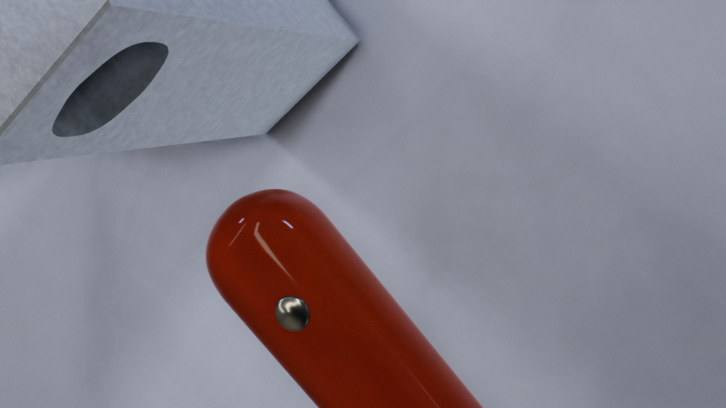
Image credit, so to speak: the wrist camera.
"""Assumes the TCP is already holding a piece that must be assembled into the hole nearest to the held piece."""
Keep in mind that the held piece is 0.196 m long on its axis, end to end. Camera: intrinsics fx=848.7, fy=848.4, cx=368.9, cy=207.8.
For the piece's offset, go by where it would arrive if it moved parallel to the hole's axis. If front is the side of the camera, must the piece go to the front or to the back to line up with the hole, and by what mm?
To the back, 1 mm.

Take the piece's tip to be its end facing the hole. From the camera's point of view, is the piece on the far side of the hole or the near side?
The near side

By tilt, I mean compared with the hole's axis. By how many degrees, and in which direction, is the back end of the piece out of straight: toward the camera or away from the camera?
5°, away from the camera

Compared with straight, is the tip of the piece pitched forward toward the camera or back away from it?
The tip is pitched forward toward the camera.

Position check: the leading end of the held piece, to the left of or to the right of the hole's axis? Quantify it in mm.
3 mm right

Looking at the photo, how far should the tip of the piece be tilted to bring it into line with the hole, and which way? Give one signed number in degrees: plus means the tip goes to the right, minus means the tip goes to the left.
2°
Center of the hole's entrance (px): [111, 90]
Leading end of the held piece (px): [230, 205]
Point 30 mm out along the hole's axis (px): [241, 256]
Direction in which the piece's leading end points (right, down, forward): [-0.65, -0.76, 0.03]
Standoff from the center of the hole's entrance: 24 mm
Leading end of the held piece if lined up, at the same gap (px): [213, 221]
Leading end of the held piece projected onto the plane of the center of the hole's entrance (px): [127, 74]
